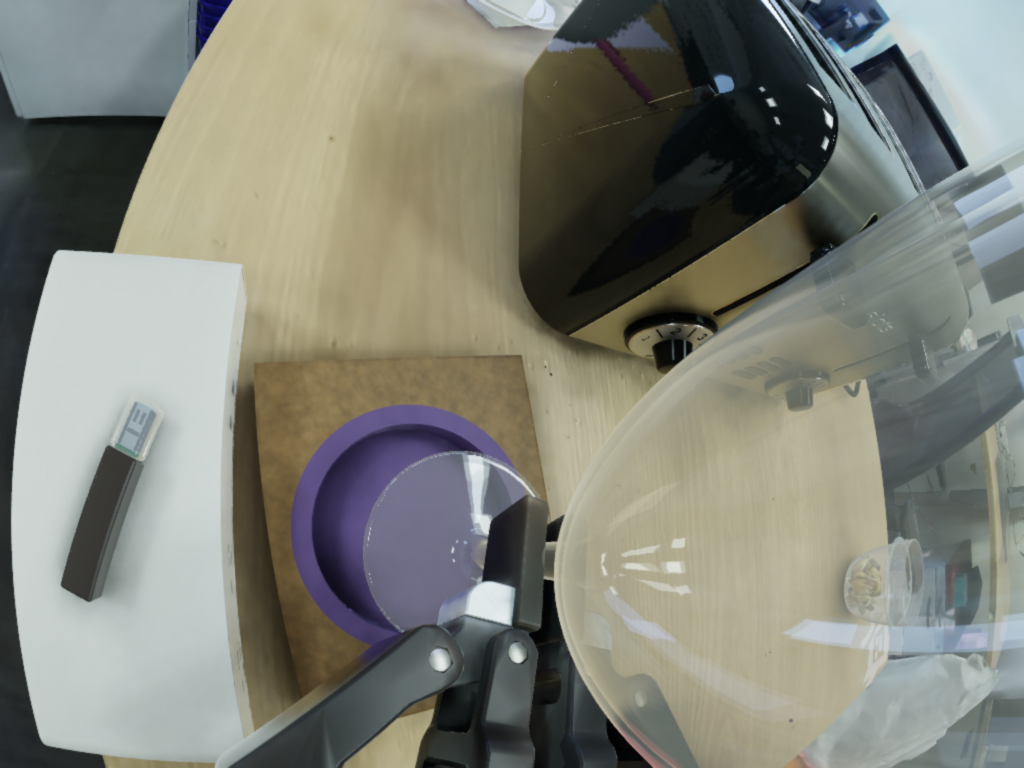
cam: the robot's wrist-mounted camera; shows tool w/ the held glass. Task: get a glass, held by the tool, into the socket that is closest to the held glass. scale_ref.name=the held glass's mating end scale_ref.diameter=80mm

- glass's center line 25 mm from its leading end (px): [492, 555]
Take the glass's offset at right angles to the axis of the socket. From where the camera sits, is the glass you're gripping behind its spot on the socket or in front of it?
Behind
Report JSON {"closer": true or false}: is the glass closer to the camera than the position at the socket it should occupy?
{"closer": false}
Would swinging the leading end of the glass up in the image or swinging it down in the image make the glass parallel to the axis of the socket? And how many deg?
0.6° up
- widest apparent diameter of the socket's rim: 211 px
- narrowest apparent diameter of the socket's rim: 202 px
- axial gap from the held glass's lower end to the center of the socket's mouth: 7 mm
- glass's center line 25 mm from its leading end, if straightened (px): [493, 556]
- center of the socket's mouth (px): [420, 529]
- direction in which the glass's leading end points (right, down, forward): [-0.46, 0.27, 0.85]
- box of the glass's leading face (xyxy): [363, 451, 553, 652]
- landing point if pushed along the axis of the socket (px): [458, 551]
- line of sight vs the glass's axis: 21.8°
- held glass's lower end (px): [465, 552]
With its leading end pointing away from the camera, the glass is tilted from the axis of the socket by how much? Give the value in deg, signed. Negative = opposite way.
0.8
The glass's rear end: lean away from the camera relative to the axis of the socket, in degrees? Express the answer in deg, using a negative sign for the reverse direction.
-0.8
